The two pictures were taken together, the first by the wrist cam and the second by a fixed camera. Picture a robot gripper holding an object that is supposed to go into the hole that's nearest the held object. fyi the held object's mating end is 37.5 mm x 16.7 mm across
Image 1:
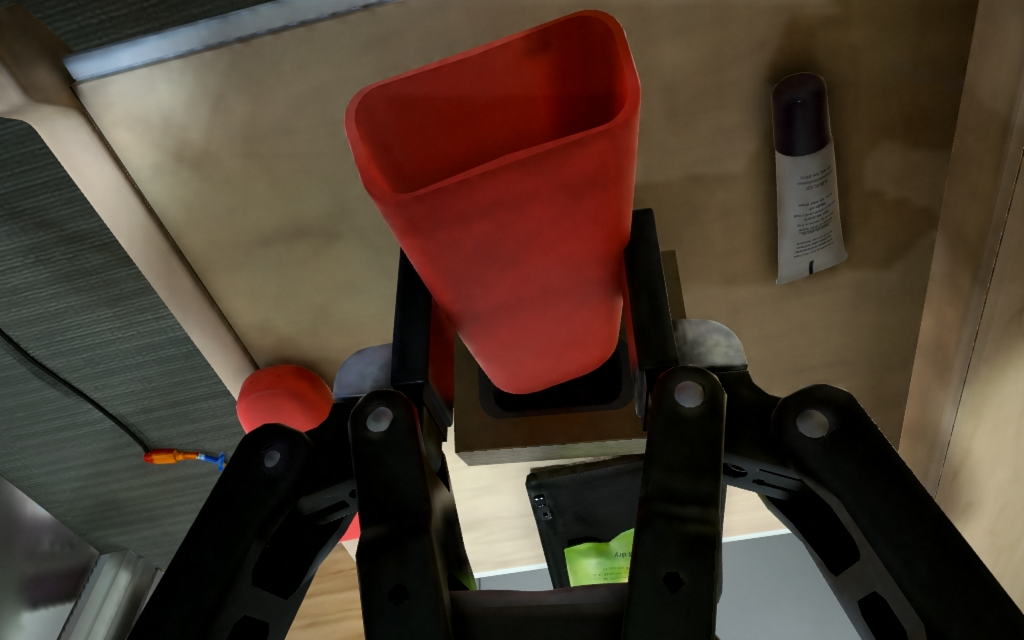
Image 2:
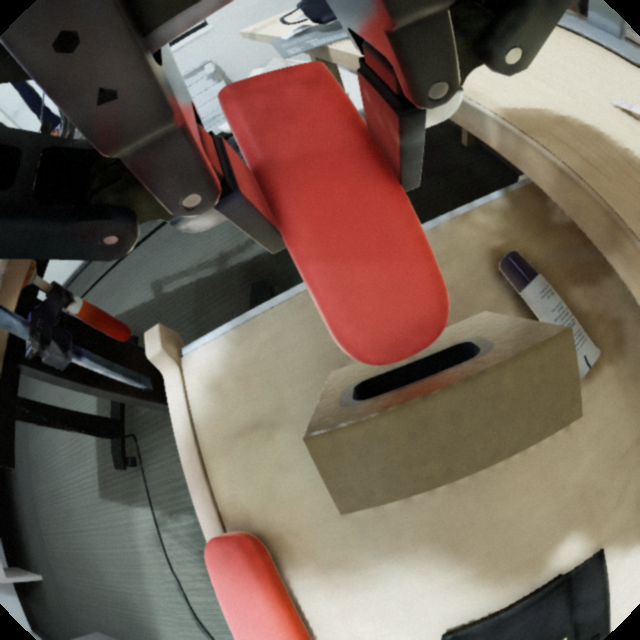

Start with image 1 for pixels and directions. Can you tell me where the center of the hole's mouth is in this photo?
[557, 378]
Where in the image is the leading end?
[554, 362]
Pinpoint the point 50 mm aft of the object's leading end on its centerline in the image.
[535, 285]
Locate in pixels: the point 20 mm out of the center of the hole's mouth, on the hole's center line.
[555, 357]
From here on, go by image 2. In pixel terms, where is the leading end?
[408, 353]
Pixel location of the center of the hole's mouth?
[416, 369]
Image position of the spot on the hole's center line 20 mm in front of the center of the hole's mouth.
[392, 303]
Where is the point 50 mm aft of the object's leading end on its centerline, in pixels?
[338, 201]
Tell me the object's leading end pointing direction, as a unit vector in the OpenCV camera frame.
[0.40, 0.91, -0.03]
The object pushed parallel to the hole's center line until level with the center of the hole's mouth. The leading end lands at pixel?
[412, 367]
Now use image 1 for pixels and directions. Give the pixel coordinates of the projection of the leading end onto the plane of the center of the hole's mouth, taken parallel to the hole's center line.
[554, 366]
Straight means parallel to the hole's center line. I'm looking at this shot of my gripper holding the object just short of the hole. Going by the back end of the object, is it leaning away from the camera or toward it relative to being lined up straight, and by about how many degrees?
Away from the camera, 3.1°
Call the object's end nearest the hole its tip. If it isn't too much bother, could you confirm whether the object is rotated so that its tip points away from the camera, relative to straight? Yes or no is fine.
No
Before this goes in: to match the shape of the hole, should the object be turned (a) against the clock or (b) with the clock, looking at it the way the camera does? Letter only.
b
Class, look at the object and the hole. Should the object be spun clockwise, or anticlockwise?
clockwise
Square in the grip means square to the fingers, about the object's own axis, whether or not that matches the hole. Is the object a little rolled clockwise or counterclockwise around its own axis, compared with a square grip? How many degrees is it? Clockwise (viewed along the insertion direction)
Counterclockwise, 15.7°
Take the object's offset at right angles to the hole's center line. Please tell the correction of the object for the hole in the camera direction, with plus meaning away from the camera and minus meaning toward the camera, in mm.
-3.6 mm
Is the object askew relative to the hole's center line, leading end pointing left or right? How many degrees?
Right, 2.5°
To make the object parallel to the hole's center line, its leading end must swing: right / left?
Left
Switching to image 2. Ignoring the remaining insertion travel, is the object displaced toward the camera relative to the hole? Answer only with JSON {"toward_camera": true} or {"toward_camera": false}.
{"toward_camera": false}
